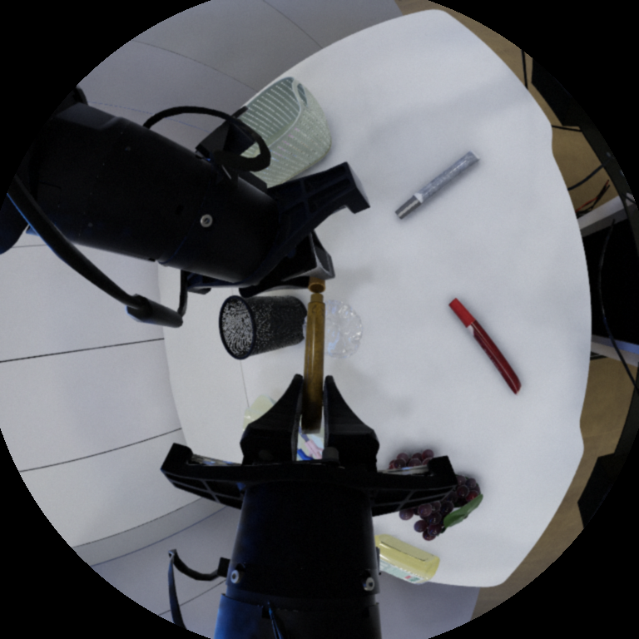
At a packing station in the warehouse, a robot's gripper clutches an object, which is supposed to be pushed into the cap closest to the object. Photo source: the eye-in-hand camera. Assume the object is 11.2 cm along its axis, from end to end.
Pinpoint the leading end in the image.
(317, 290)

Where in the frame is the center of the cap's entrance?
(316, 288)

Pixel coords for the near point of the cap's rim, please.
(317, 283)

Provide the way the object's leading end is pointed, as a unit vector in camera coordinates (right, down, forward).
[0.04, -0.92, 0.38]

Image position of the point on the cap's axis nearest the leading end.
(316, 290)

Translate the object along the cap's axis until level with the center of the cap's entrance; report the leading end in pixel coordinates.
(317, 288)

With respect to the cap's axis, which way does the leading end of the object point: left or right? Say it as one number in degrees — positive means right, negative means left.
0

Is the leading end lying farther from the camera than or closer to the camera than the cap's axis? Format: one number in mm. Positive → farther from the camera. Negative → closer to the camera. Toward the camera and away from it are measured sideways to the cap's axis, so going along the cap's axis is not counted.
-0.4

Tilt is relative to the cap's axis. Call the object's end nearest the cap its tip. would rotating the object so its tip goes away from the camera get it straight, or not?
yes

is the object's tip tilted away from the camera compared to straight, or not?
no
